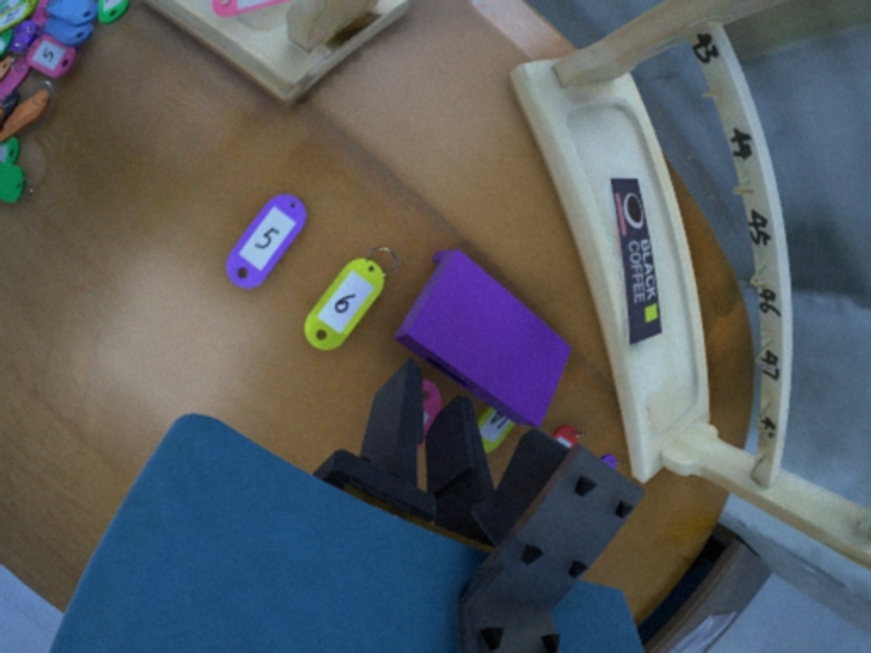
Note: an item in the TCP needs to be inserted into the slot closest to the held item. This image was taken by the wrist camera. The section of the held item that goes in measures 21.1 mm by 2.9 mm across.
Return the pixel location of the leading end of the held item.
(430, 382)
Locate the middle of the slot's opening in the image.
(447, 372)
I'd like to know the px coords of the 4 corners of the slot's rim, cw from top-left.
(424, 357), (429, 357), (470, 386), (464, 386)
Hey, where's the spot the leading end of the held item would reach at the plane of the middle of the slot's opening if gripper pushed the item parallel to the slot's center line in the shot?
(438, 369)
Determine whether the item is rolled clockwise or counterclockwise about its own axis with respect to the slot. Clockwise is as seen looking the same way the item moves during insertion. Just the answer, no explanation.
Clockwise
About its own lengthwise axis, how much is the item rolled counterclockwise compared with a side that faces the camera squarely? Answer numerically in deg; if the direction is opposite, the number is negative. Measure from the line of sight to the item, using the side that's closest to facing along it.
-34
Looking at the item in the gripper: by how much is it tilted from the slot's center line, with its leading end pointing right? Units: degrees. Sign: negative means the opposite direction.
1
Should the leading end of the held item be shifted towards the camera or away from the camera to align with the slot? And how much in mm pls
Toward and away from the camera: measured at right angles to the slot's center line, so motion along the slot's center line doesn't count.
Hard to tell from this view: probably between 10.0 mm towards and 1.0 mm away. I'd look again from closer, or from another side.
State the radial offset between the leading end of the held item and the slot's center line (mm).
5.3 mm
